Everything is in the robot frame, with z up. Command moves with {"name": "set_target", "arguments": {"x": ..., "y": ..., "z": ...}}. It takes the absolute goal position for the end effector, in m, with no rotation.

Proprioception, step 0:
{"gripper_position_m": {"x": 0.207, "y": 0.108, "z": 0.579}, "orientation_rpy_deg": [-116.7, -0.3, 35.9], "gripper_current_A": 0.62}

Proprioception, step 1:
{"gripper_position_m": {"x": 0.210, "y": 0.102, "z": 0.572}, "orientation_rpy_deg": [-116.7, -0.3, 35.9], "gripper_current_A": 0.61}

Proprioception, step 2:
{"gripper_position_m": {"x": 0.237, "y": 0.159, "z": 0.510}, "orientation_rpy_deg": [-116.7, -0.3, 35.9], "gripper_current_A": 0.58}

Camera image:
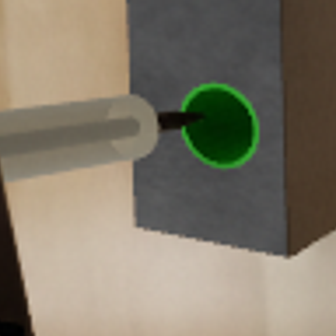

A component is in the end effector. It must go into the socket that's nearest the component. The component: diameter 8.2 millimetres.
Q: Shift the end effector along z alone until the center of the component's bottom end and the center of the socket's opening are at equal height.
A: {"name": "set_target", "arguments": {"x": 0.237, "y": 0.159, "z": 0.510}}
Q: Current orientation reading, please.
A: [-116.7, -0.3, 35.9]
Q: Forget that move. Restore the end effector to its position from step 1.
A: {"name": "set_target", "arguments": {"x": 0.210, "y": 0.102, "z": 0.572}}
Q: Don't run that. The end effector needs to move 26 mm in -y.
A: {"name": "set_target", "arguments": {"x": 0.237, "y": 0.133, "z": 0.510}}
